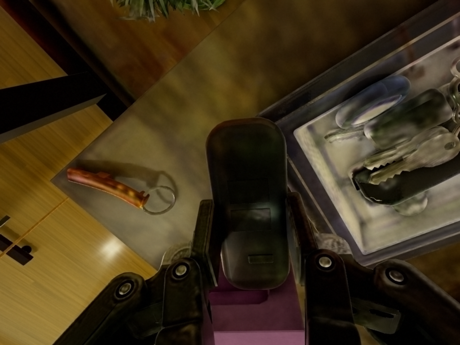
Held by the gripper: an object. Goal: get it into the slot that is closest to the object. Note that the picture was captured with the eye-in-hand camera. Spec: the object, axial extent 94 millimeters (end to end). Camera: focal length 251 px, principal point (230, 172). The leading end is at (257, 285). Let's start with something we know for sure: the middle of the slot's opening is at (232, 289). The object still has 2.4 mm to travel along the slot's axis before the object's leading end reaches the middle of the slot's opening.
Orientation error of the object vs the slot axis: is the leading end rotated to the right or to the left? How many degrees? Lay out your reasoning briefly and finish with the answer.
Leading end at (257, 285)
50 mm back along its center line: (250, 207)
If it were straight, that would be at (249, 214)
The difference has a component of 2.5 px to the right
At about 2.06 px/mm, that's 2.5 / 2.06 = 1.2 mm
Its tail end leans asin(1.2 / 50) = 1° that way, so its leading end points to the left
=> Left, 1°
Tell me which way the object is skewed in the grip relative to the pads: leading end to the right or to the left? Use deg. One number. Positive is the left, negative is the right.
1
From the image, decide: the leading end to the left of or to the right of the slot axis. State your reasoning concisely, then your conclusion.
Leading end at (257, 285), slot at (232, 289)
Gap along the axis ≈ 2.4 mm
Pushed straight in, it lands at (258, 287)
Its miss has a component of 25.3 px to the right
Scale that way ≈ 1.75 px/mm
Offset = 25.3 / 1.75 = 14.5 mm
=> Right
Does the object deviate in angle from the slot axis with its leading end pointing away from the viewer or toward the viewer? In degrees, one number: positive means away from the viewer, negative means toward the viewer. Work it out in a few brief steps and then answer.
Leading end at (257, 285)
50 mm back along its center line: (250, 207)
If it were straight, that would be at (249, 214)
The difference has a component of 6.8 px away from the viewer
At about 1.25 px/mm, that's 6.8 / 1.25 = 5.4 mm
Its tail end leans asin(5.4 / 50) = 6° that way, so its leading end points toward the viewer
=> -6
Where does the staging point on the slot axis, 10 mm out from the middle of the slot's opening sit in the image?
(230, 277)
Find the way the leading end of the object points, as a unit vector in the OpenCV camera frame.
[0.11, 0.93, 0.36]
